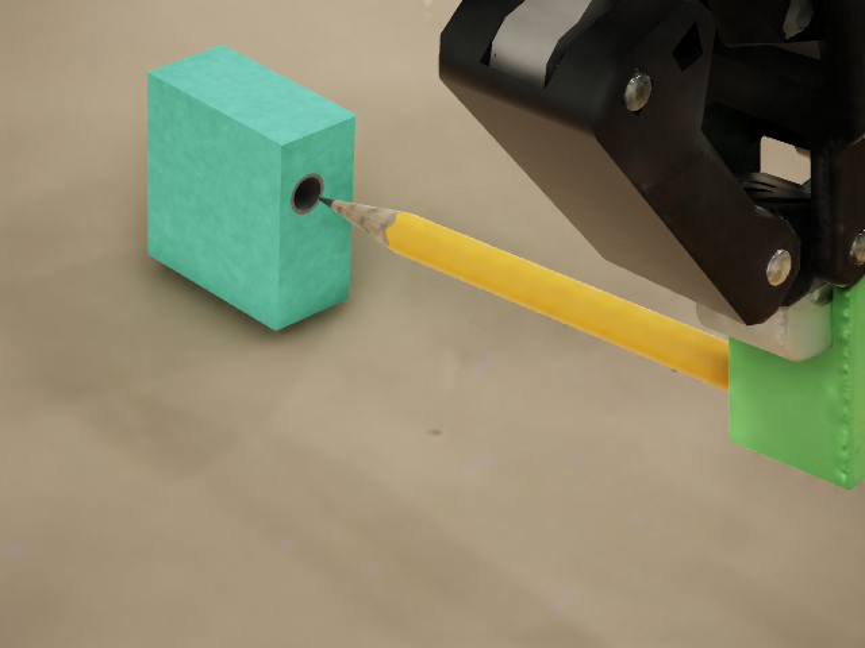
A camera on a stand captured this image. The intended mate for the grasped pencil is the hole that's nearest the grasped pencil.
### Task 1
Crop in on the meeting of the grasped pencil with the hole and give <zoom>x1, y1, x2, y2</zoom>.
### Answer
<zoom>240, 130, 440, 330</zoom>
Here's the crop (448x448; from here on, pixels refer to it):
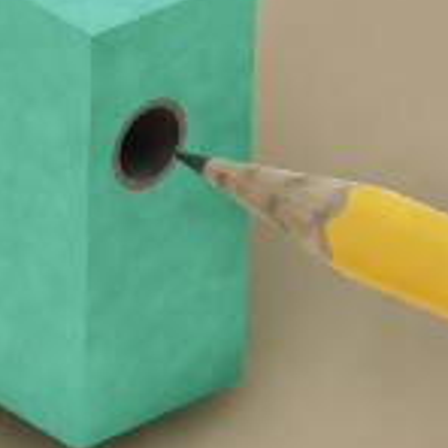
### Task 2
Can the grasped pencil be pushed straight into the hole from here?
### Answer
Not yet. Tilt the grasped pencil's rear end 5° toward the bottom of the picture, pivoting on its leading end. Then push it straight in.
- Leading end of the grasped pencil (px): (176, 154)
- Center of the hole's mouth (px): (149, 144)
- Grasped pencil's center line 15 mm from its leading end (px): (313, 211)
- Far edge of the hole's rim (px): (172, 157)
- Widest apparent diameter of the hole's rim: 81 px
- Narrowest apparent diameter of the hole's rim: 52 px
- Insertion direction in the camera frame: [-0.70, -0.40, 0.60]
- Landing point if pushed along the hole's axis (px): (151, 140)
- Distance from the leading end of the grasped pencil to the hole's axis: 0.3 mm
